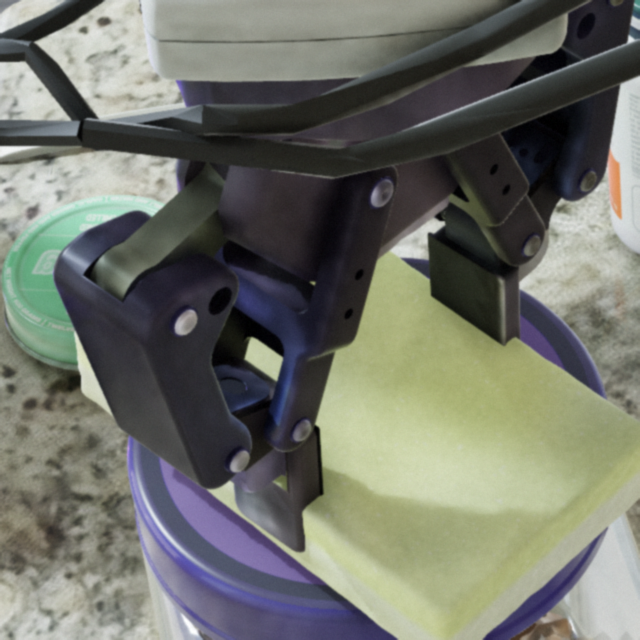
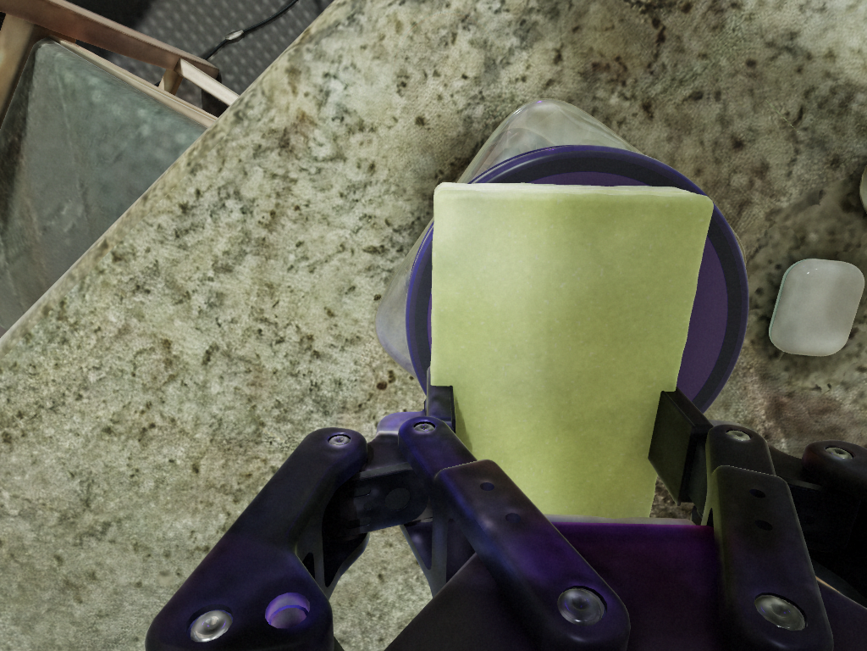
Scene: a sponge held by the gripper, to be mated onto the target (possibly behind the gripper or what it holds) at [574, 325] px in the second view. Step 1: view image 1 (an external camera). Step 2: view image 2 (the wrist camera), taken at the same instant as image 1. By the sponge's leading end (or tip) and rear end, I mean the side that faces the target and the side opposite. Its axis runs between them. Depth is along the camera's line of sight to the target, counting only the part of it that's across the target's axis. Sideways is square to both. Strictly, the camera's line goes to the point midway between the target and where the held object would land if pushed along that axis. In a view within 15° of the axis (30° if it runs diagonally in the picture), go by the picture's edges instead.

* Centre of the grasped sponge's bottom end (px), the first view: (357,440)
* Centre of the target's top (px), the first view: (365,420)
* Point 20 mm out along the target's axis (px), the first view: (356,362)
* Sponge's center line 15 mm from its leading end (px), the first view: (357,397)
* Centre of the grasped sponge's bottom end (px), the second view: (539,370)
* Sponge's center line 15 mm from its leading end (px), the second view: (548,393)
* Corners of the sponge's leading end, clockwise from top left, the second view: (434,180), (682,185), (621,518), (429,513)
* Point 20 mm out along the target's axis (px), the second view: (588,344)
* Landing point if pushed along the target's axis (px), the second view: (534,357)
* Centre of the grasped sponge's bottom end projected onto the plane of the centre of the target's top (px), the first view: (363,475)
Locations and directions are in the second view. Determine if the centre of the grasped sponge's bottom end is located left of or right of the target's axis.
Left
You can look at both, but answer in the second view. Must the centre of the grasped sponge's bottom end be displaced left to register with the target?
No
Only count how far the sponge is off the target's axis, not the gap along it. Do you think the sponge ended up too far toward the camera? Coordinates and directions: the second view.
No
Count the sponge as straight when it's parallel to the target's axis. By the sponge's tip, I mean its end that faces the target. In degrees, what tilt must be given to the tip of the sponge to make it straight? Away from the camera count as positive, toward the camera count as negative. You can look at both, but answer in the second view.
+6°
